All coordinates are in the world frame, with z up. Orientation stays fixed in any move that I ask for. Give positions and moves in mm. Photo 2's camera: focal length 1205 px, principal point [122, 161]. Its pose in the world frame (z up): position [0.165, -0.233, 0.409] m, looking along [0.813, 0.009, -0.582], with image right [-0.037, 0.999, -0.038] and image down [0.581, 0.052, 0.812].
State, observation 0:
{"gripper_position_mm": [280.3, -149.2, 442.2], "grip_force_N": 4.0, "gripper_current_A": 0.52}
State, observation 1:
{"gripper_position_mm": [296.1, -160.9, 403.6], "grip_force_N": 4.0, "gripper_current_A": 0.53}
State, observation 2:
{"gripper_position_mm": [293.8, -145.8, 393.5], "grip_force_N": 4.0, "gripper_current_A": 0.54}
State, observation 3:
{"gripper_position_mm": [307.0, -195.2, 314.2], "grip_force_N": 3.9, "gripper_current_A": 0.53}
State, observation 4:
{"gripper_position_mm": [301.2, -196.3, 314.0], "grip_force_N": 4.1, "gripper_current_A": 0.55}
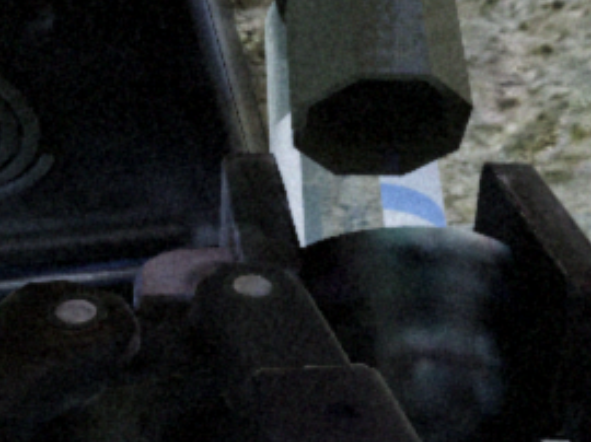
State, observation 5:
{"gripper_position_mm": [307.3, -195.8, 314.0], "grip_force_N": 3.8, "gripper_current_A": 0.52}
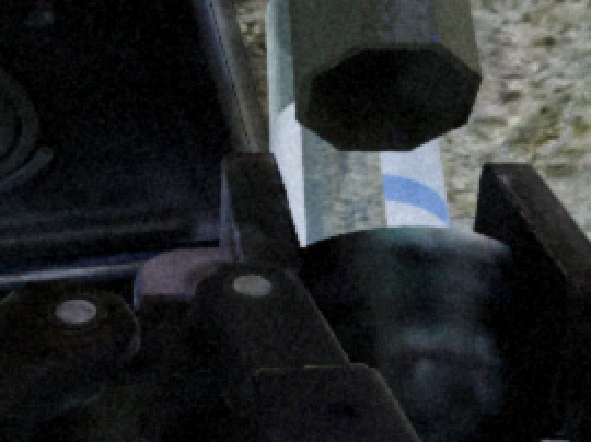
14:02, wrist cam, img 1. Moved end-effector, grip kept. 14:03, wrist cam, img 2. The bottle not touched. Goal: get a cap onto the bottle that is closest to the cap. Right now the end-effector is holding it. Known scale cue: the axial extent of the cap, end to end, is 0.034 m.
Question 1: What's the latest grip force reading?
3.8 N
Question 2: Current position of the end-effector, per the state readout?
[307.3, -195.8, 314.0]
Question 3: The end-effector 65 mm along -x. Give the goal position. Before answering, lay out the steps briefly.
Now at [307.3, -195.8, 314.0]
Move by [-65.0, 0.0, 0.0]
x: 307.3 - 65.0 = 242.3
y: -195.8 + 0.0 = -195.8
z: 314.0 + 0.0 = 314.0
Final answer: [242.3, -195.8, 314.0]
